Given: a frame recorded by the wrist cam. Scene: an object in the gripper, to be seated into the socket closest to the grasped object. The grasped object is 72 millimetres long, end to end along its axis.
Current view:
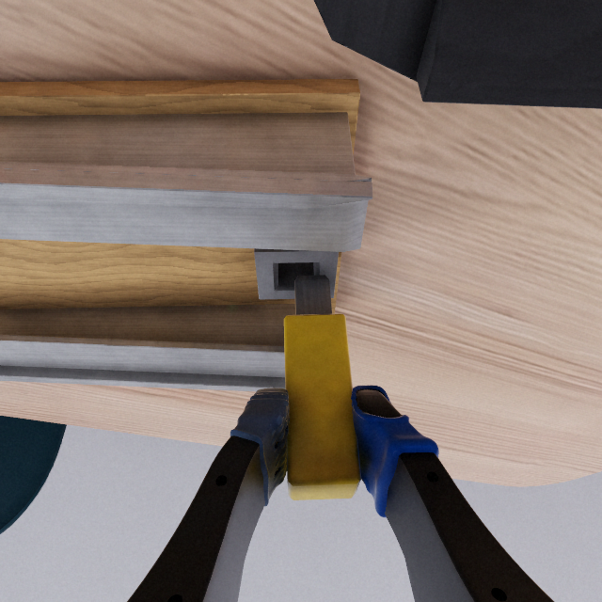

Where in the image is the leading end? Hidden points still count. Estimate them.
(311, 282)
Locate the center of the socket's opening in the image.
(296, 276)
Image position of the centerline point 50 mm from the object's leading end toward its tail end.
(319, 417)
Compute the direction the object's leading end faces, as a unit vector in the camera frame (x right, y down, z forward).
[-0.04, -0.84, 0.54]
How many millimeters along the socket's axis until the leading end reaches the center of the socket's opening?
0.3 mm
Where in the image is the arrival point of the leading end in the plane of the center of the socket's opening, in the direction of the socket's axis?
(311, 282)
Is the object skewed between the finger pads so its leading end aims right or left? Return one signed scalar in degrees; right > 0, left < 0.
-1
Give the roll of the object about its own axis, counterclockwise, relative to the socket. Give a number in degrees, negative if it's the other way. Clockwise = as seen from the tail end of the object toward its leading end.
0
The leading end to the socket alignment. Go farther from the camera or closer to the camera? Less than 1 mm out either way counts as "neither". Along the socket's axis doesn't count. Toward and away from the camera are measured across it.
Closer
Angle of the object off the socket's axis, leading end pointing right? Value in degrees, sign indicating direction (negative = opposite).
-1
